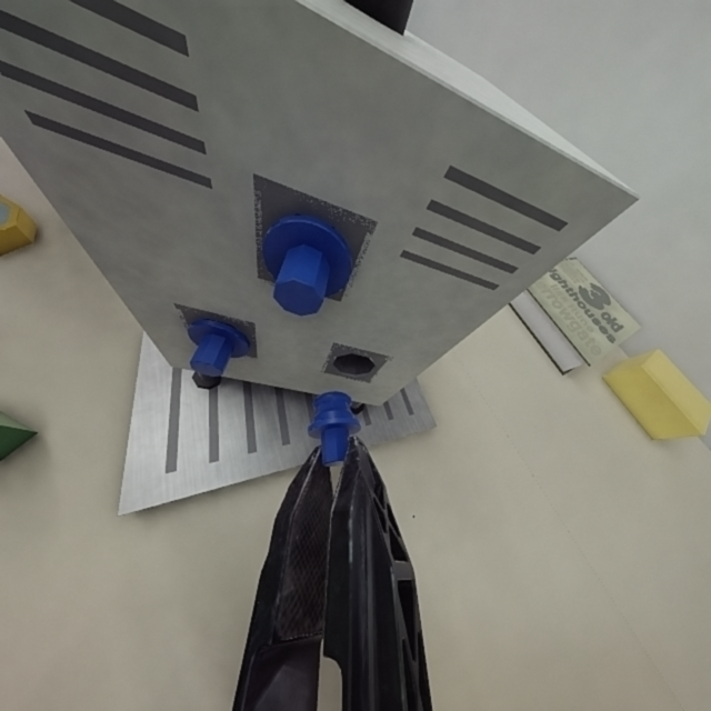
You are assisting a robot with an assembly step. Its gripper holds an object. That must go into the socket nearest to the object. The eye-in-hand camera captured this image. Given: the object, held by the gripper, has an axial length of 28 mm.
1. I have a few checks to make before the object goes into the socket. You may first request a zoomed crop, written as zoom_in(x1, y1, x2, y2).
zoom_in(200, 340, 400, 540)
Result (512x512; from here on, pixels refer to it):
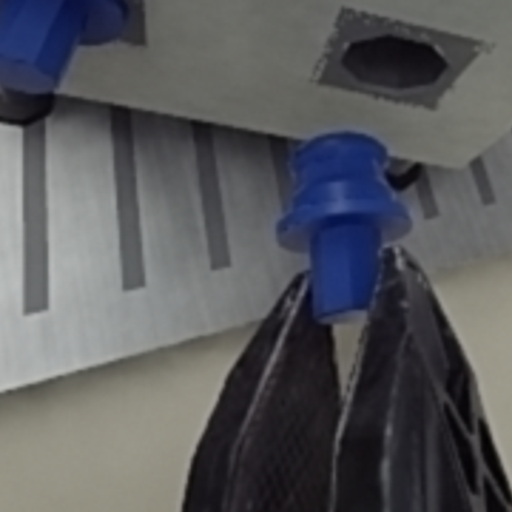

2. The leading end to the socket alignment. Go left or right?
Right

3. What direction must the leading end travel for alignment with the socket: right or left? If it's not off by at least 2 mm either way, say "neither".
Right

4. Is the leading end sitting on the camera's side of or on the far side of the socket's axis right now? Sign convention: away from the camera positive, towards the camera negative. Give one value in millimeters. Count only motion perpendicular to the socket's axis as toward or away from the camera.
7.6

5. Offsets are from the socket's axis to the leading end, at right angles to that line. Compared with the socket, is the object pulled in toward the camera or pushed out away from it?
Pushed out
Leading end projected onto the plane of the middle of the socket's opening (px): (347, 82)
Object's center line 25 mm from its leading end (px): (350, 296)
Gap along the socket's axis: 13.8 mm
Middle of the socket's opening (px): (393, 67)

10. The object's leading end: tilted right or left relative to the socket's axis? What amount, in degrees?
Left, 11 degrees
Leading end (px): (338, 149)
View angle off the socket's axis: 60 degrees
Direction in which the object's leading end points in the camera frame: [-0.13, -0.82, 0.55]
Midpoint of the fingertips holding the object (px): (352, 263)
